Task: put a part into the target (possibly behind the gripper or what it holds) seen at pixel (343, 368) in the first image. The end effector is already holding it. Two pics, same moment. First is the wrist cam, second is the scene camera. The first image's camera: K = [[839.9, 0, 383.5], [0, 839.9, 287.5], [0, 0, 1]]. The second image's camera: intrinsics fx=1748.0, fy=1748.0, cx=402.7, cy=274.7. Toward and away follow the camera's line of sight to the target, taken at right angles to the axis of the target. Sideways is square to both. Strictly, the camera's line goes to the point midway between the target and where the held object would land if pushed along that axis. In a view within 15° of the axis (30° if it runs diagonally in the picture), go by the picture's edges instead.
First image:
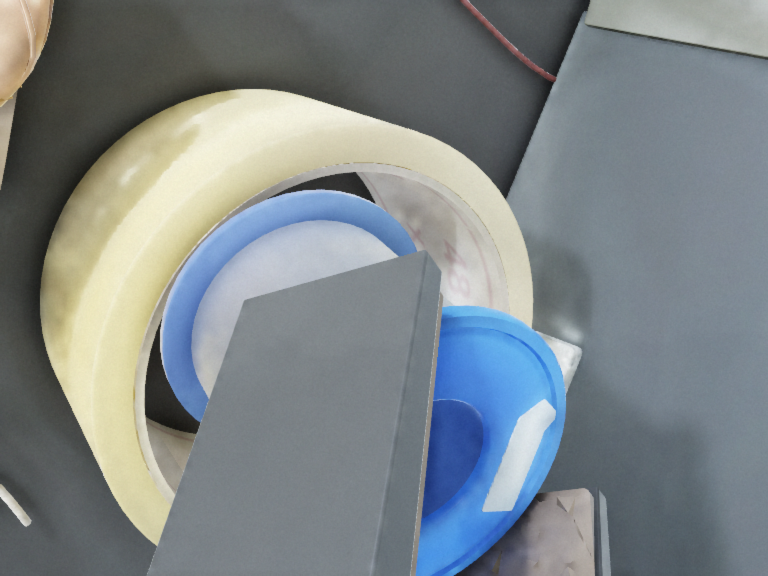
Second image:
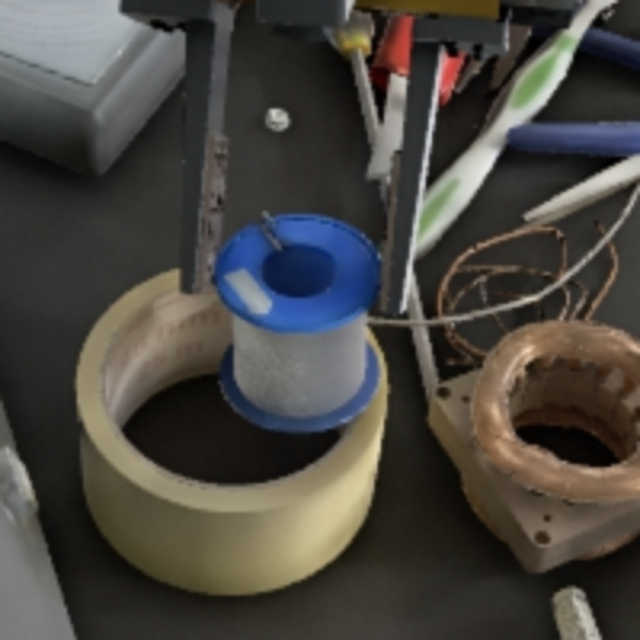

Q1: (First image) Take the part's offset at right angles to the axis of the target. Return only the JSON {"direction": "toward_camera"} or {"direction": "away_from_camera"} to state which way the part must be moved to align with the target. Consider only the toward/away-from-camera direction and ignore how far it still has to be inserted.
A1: {"direction": "away_from_camera"}

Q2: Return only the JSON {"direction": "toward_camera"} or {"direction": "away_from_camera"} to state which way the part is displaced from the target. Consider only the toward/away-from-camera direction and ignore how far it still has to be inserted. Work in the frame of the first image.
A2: {"direction": "toward_camera"}

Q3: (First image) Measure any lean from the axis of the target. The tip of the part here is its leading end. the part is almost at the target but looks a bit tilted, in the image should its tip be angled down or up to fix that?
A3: its tip should be angled down.

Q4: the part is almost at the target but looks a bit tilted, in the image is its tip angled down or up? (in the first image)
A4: its tip is angled up.

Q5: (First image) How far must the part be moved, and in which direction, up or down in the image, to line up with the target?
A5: 2 mm down

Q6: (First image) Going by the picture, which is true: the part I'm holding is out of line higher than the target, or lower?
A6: higher

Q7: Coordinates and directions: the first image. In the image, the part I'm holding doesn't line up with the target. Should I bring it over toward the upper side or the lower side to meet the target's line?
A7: lower
